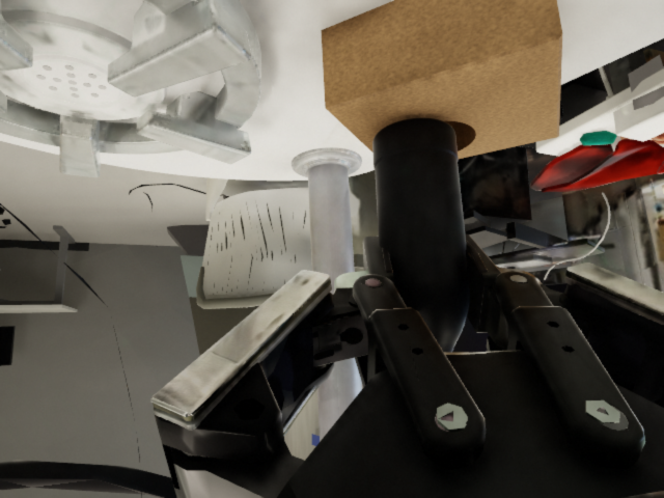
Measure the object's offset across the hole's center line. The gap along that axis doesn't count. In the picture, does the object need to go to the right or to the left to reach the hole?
It needs to go to the right.
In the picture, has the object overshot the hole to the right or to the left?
It has overshot to the left.
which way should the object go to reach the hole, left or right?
right
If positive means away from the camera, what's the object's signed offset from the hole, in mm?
-10 mm
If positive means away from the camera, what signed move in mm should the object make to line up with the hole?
+10 mm
